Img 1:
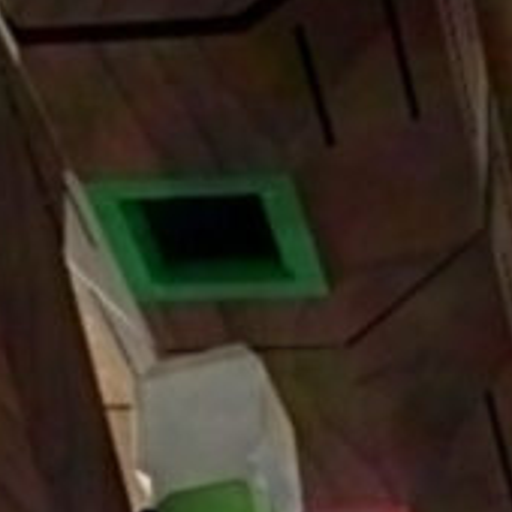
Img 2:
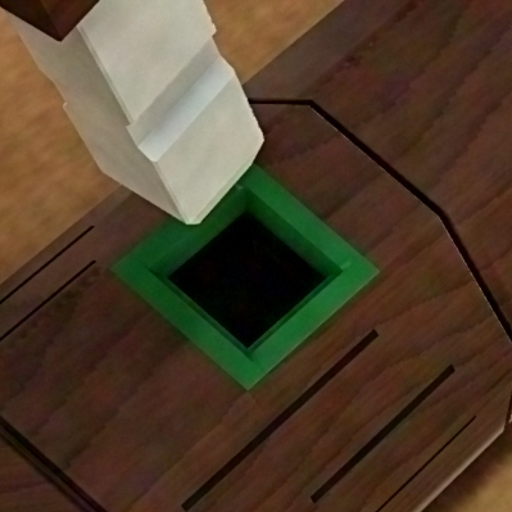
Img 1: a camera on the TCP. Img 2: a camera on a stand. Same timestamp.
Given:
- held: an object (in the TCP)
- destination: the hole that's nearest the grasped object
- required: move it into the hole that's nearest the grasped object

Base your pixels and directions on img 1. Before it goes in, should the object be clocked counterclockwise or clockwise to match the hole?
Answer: clockwise
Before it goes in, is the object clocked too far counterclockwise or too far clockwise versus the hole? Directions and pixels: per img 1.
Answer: counterclockwise
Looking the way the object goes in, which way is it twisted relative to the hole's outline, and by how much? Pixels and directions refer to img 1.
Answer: Counterclockwise, 5°
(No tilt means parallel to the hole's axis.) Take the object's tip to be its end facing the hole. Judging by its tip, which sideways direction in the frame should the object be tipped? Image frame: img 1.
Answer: Right
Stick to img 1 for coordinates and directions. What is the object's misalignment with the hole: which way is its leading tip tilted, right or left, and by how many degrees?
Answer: Left, 9 degrees
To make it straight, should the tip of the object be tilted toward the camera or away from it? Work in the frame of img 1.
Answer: The tip should be tilted 11° toward the camera.
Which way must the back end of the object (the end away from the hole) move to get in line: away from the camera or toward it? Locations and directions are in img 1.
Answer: Away from the camera
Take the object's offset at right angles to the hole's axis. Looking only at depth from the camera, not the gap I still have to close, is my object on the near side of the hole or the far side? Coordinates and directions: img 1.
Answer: It's on the near side.
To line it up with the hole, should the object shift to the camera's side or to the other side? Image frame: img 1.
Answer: the other side
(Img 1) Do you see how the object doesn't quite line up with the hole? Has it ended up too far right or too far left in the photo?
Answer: It's ended up too far right.
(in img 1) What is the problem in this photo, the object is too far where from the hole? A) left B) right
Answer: B
